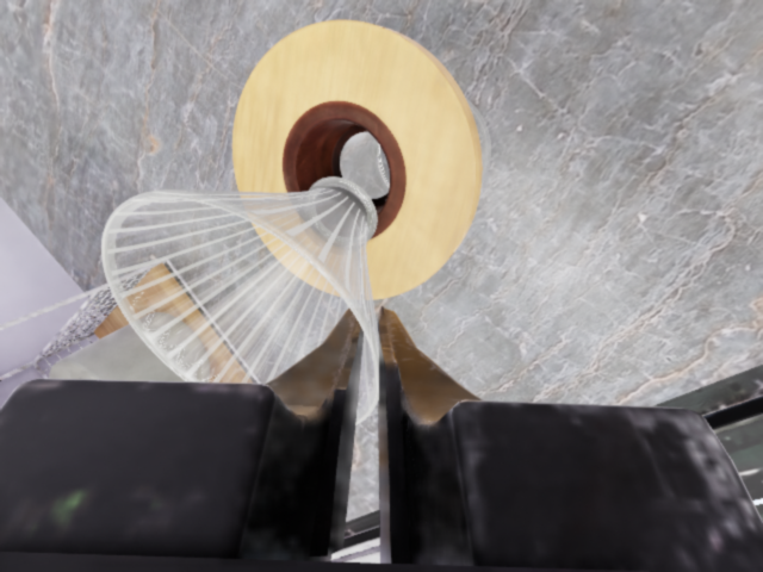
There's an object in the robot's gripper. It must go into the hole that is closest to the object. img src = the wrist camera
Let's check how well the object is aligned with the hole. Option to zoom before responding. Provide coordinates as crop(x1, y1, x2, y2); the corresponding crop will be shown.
crop(140, 50, 540, 450)
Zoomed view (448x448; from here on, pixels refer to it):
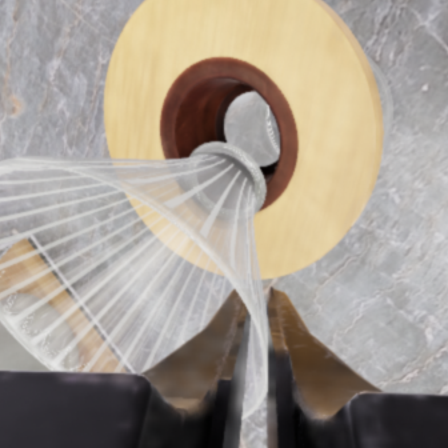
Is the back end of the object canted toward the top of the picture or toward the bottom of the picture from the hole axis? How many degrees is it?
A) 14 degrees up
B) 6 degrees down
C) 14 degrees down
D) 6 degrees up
C
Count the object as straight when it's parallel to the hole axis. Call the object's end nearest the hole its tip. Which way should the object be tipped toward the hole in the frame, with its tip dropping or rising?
dropping
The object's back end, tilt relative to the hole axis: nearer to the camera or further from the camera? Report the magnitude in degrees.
further, 4 degrees
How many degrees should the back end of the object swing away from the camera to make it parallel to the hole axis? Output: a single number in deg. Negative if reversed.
-4
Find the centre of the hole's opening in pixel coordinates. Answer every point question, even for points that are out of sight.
(225, 141)
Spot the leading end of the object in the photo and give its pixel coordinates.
(226, 181)
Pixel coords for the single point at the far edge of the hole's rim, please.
(181, 160)
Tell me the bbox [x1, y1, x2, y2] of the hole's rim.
[175, 78, 279, 198]
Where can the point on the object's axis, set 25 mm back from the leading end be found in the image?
(197, 215)
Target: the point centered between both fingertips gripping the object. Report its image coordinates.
(257, 285)
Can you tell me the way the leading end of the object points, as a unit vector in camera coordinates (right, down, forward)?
[0.35, -0.60, 0.72]
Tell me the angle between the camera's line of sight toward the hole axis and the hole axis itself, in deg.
30 degrees
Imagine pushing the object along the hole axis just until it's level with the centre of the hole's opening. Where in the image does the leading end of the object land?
(236, 176)
